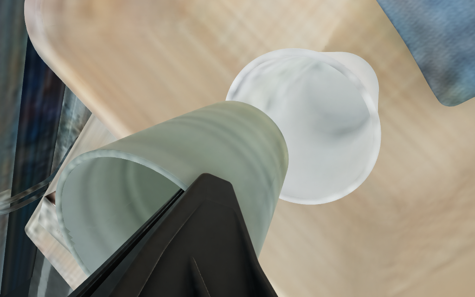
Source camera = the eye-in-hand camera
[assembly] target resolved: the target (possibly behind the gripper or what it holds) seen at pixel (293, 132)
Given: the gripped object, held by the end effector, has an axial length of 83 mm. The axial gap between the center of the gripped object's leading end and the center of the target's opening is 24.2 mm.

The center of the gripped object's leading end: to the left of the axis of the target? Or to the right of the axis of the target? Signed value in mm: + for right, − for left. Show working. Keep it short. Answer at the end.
Leading end at [240, 148], target at [293, 132]
Gap along the axis ≈ 24.2 mm
Pushed straight in, it lands at [259, 133]
Its miss has a component of 34.1 px left
Scale that way ≈ 1.72 px/mm
Offset = 34.1 / 1.72 = 19.8 mm
Answer: -19.8
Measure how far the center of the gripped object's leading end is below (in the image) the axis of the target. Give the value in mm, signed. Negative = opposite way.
4.4
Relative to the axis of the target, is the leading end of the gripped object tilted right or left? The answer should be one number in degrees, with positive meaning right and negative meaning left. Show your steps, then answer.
Leading end at [240, 148]
20 mm back along its center line: [222, 166]
If it were straight, that would be at [220, 163]
The difference has a component of 2.0 px right
At about 1.89 px/mm, that's 2.0 / 1.89 = 1.1 mm
Its tail end leans asin(1.1 / 20) = 3° that way, so its leading end points left
Answer: -3
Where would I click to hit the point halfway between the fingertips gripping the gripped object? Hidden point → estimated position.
[206, 183]
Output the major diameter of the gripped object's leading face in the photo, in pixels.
103 px
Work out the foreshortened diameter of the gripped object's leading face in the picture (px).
83 px
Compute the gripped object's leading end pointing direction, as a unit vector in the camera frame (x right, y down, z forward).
[0.42, -0.43, 0.80]
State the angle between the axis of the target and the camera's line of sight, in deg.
28°
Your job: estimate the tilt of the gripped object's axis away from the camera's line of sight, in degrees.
36°
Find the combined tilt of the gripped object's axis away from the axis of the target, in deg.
5°
